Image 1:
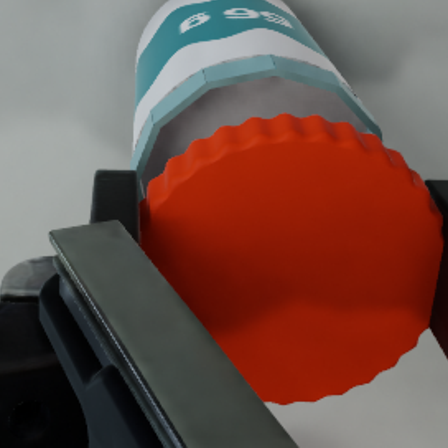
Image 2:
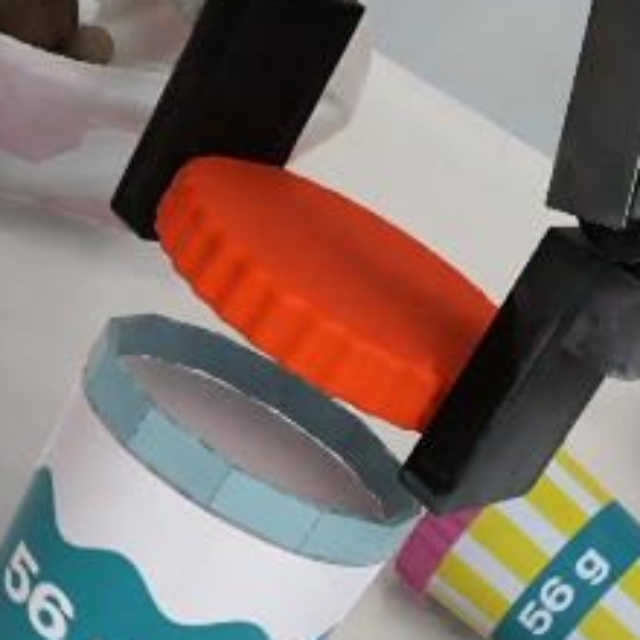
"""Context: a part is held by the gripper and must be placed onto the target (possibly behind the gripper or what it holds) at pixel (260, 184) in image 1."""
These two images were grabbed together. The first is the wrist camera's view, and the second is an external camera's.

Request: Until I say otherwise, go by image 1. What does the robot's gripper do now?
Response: Swing the part's tail end 4 degrees further from the camera, pivoting on its leading end. Move the part 4.3 mm nearer to the camera. Then guide it straight on.
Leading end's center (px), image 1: (280, 252)
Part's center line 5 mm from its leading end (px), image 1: (285, 269)
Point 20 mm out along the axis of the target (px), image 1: (281, 253)
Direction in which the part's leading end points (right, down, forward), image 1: [0.02, -0.37, 0.93]
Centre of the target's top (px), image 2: (267, 414)
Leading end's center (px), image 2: (335, 318)
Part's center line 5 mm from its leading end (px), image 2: (355, 286)
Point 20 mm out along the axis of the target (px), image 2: (349, 282)
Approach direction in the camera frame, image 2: [-0.52, 0.82, 0.21]
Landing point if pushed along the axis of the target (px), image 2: (278, 409)
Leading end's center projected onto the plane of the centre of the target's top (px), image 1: (265, 204)
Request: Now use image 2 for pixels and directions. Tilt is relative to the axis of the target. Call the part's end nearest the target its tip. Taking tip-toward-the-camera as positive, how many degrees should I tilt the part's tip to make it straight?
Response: 4 degrees
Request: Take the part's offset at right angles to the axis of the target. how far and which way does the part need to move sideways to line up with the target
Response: 0.8 mm left
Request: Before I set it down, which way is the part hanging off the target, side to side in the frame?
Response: Right
